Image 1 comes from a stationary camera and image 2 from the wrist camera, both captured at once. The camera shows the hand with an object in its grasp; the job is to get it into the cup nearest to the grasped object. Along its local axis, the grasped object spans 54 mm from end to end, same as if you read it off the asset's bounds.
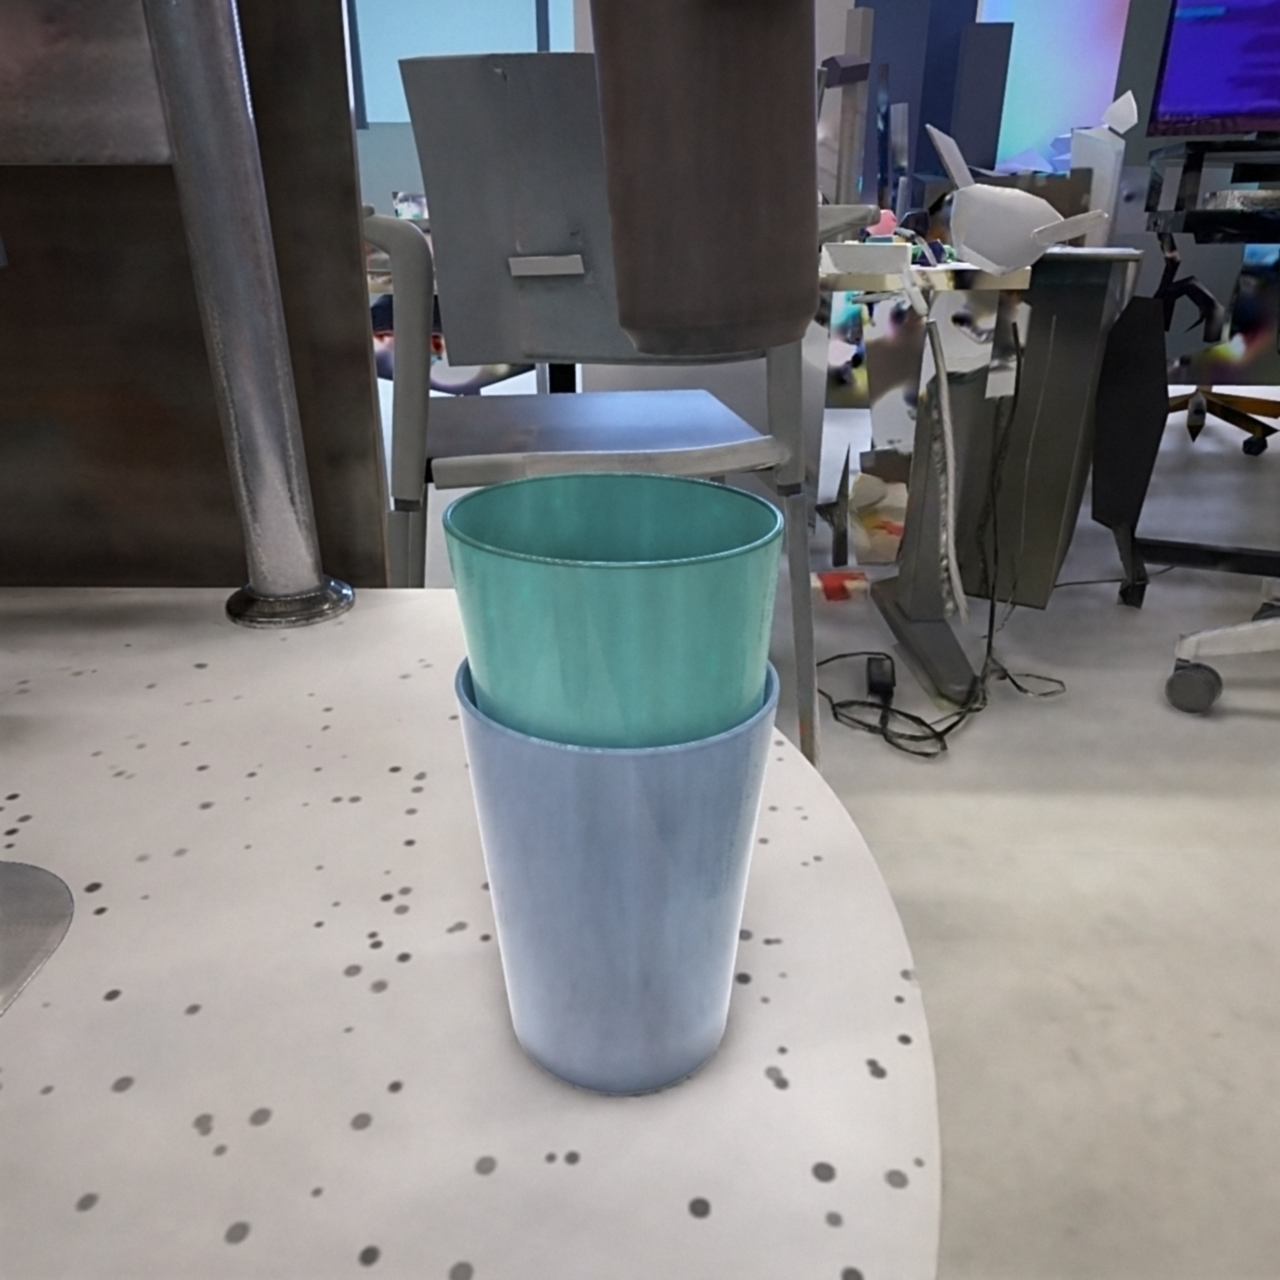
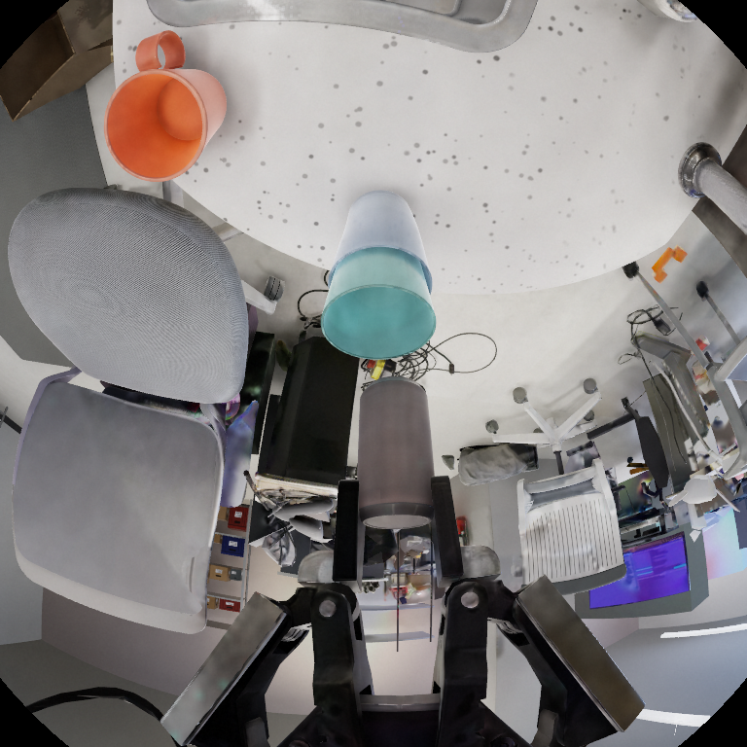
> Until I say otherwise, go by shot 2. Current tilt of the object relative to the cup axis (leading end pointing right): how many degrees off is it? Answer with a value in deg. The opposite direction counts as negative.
-1
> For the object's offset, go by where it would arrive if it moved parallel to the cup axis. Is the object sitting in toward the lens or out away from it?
out
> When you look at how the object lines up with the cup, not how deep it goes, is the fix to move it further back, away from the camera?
No
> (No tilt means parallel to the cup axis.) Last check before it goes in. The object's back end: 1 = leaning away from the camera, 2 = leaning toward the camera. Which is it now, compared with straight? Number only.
2
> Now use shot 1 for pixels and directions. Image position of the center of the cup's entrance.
(614, 513)
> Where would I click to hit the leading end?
(719, 342)
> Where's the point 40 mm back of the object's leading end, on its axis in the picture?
(702, 9)
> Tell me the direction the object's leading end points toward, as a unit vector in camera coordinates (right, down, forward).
[0.09, 0.91, 0.40]
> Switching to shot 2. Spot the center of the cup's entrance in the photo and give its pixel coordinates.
(378, 326)
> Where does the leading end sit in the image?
(393, 393)
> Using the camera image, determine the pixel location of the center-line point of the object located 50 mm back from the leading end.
(396, 512)
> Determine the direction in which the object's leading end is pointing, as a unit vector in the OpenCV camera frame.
[0.01, -0.79, 0.62]
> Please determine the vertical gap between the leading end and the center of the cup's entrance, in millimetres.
22.2 mm
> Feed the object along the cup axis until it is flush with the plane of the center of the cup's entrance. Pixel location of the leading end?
(392, 350)
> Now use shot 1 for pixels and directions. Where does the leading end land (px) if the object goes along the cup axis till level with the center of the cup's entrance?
(714, 496)
